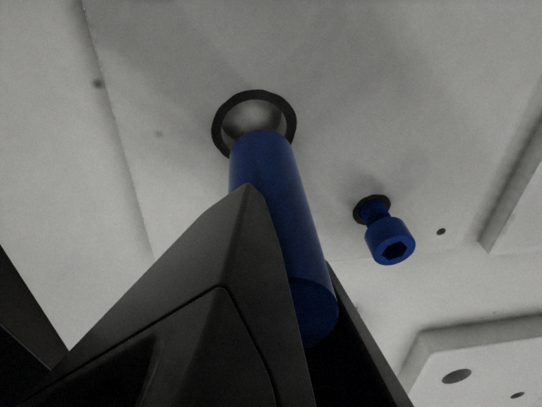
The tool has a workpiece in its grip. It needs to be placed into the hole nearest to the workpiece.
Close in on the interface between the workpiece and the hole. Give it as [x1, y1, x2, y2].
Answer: [160, 100, 350, 290]
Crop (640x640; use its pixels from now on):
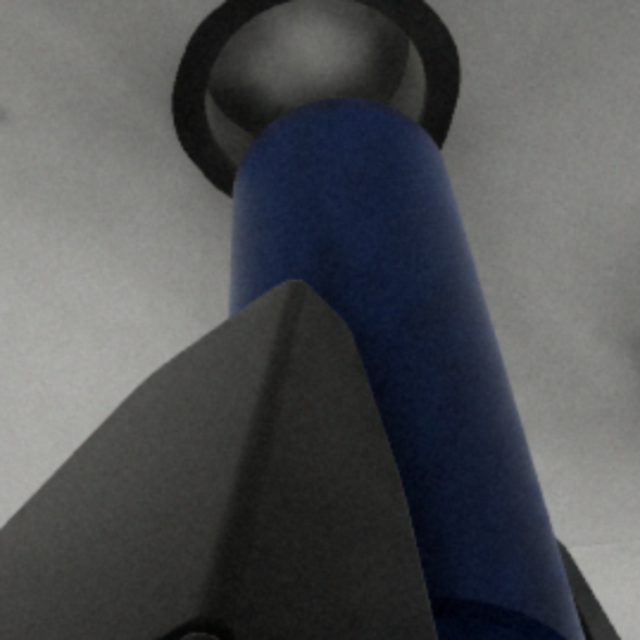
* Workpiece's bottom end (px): (341, 198)
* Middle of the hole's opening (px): (317, 102)
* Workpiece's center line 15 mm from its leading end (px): (355, 305)
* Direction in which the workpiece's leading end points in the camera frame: [-0.08, -0.55, 0.83]
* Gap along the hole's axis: 0.86 cm
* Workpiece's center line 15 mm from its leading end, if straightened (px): (373, 325)
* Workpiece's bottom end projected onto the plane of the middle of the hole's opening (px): (327, 137)

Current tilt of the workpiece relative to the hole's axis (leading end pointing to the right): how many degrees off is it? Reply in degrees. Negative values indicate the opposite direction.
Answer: 3

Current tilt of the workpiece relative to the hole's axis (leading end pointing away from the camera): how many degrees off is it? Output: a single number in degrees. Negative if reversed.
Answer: 7

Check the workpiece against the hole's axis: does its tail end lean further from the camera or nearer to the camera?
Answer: Nearer

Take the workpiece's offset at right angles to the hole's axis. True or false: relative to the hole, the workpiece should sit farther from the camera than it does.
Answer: False
